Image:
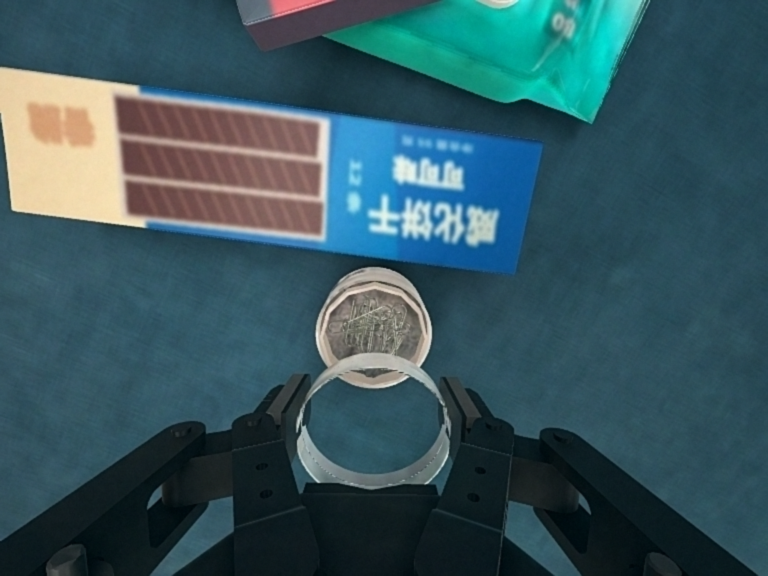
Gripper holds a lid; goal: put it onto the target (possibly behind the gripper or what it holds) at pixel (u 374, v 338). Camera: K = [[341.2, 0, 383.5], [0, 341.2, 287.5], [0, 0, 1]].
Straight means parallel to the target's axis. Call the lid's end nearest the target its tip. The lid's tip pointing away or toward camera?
toward
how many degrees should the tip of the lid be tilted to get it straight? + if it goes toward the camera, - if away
-2°
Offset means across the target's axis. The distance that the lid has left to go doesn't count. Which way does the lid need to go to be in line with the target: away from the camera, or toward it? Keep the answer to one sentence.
It needs to go toward the camera.
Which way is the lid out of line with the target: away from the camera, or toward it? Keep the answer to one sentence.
It is out of line away from the camera.
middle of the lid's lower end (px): (374, 416)
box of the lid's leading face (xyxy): [304, 352, 443, 474]
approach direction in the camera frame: [-0.03, -0.22, 0.98]
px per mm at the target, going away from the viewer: 2.0
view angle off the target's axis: 21 degrees
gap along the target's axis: 26.7 mm
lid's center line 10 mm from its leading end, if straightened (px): (374, 431)
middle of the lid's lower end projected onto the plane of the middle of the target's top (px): (374, 384)
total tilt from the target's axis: 2 degrees
